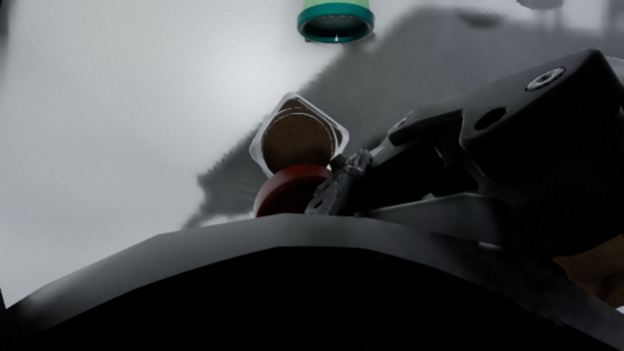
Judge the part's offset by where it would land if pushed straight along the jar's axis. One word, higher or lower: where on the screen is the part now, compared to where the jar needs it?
lower

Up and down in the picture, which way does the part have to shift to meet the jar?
Up

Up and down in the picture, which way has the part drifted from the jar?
Down

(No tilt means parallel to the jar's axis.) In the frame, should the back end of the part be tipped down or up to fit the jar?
up

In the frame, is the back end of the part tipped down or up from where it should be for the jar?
down

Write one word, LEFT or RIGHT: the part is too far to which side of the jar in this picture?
RIGHT

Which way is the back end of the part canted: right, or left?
It's canted right.
